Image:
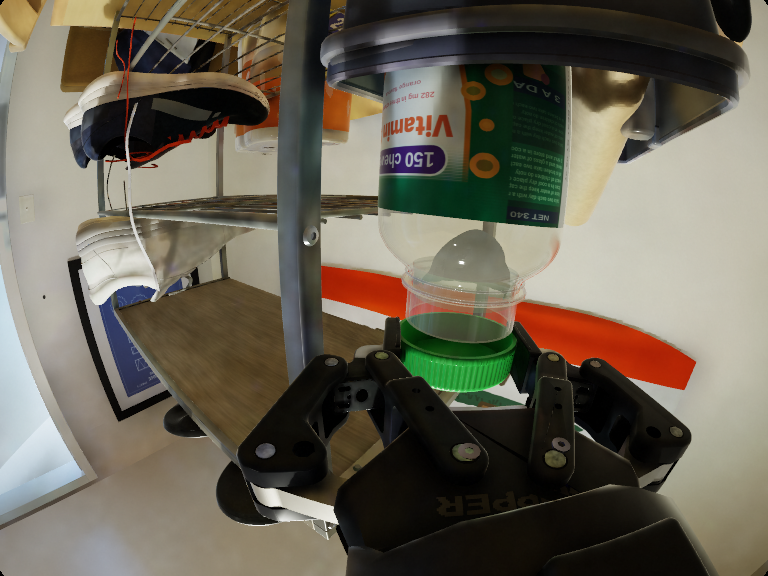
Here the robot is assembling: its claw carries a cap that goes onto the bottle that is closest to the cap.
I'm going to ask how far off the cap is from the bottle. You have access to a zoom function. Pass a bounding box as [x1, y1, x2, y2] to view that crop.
[350, 240, 550, 440]
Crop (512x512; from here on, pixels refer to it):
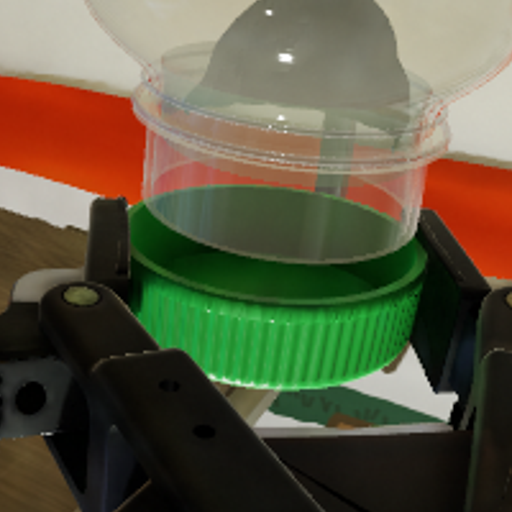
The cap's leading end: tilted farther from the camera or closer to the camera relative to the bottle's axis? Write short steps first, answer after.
Leading end at [272, 234]
10 mm back along its center line: [267, 282]
If it were straight, that would be at [266, 281]
The difference has a component of 1.2 px closer to the camera
At about 2.39 px/mm, that's 1.2 / 2.39 = 0.5 mm
Its back end leans asin(0.5 / 10) = 3° that way, so its leading end points farther from the camera
Final answer: farther
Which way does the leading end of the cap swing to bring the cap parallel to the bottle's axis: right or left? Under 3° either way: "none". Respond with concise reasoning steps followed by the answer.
Leading end at [272, 234]
10 mm back along its center line: [267, 282]
If it were straight, that would be at [266, 281]
The difference has a component of 1.3 px right
At about 5.17 px/mm, that's 1.3 / 5.17 = 0.3 mm
Its back end leans asin(0.3 / 10) = 2° that way, so its leading end points left
Final answer: none
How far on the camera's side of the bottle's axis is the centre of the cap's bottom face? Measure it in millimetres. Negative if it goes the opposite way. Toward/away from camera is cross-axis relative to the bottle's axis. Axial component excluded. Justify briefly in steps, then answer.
Leading end at [272, 234], bottle at [280, 202]
Gap along the axis ≈ 8.1 mm
Pushed straight on, it lands at [278, 194]
Its miss has a component of 7.6 px farther from the camera
Scale that way ≈ 2.04 px/mm
Offset = 7.6 / 2.04 = 3.7 mm
Final answer: -3.7
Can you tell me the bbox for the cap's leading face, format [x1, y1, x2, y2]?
[115, 183, 428, 305]
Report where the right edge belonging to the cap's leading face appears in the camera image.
[427, 250]
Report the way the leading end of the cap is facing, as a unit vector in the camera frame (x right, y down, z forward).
[0.03, -0.97, -0.25]
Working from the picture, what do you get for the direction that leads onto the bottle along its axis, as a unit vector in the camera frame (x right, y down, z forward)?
[0.04, -0.95, -0.30]
